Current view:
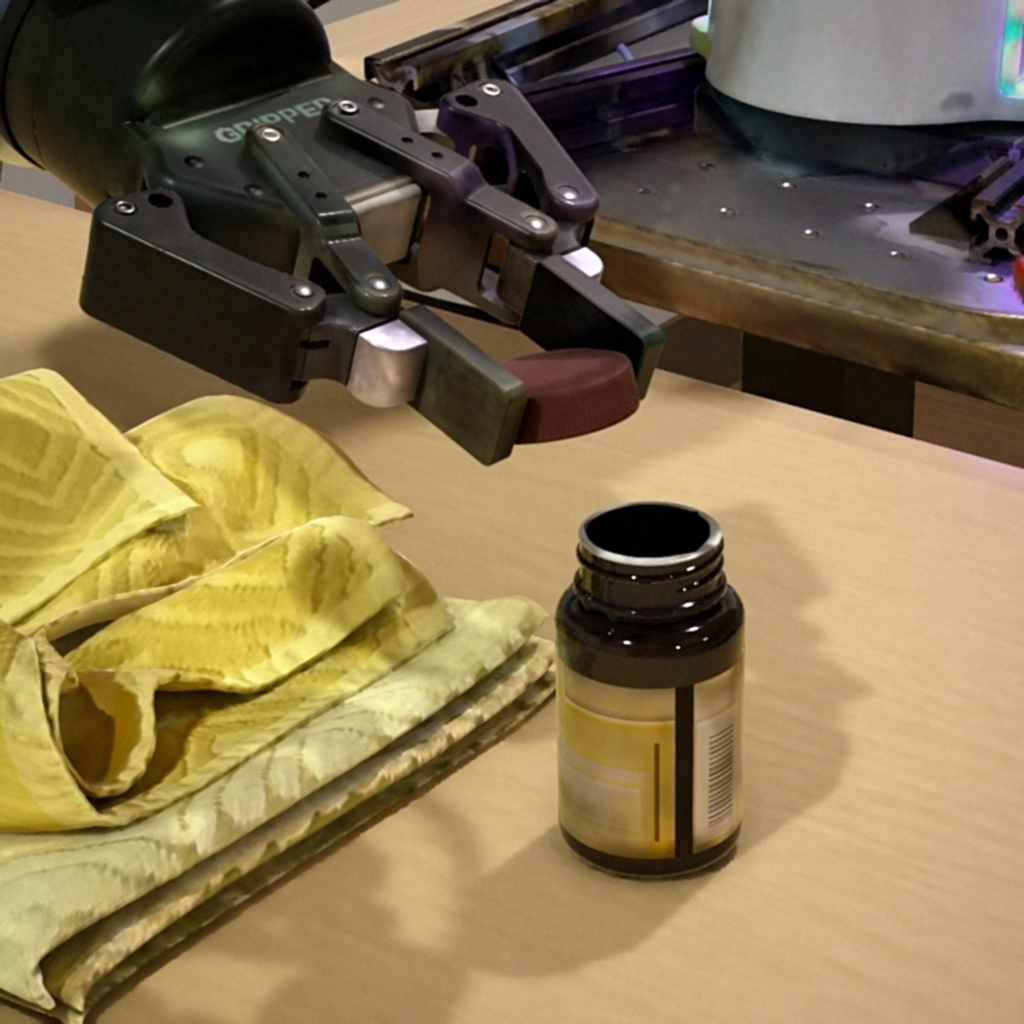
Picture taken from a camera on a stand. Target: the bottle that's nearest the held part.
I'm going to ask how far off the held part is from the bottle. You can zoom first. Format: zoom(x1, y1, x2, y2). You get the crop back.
zoom(320, 280, 820, 780)
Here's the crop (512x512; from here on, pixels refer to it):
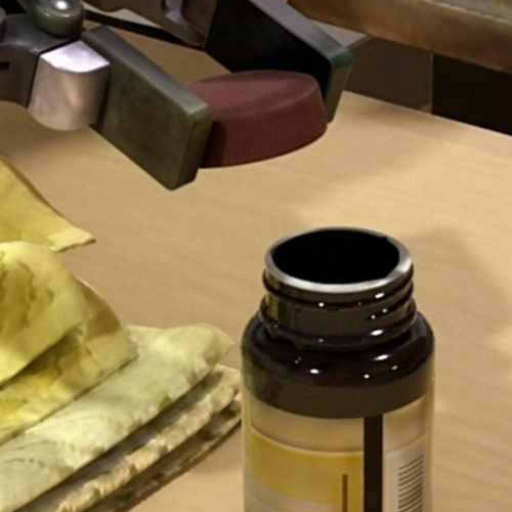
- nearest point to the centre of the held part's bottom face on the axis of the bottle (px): (337, 121)
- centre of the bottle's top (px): (337, 256)
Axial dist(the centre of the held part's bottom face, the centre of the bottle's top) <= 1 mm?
no
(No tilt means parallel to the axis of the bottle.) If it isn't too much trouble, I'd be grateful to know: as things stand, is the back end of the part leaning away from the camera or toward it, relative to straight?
Away
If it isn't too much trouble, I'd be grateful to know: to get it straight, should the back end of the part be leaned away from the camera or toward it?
Toward
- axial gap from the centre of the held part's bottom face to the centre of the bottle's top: 34.9 mm
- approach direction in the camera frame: [0.02, 0.90, 0.43]
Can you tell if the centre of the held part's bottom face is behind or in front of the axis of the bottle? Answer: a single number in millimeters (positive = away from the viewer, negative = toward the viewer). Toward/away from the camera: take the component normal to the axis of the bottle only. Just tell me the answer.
-10.0
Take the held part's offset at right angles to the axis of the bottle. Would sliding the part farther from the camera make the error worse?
No
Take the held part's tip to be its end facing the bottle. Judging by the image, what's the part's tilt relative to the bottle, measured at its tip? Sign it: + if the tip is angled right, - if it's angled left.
8°
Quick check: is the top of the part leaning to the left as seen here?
Yes.
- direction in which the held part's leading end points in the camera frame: [0.16, 0.94, 0.30]
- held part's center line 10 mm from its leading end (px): (231, 98)
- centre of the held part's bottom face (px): (238, 139)
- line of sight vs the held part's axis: 74°
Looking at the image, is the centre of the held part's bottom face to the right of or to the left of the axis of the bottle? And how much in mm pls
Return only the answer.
left, 23.0 mm
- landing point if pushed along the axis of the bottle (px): (240, 276)
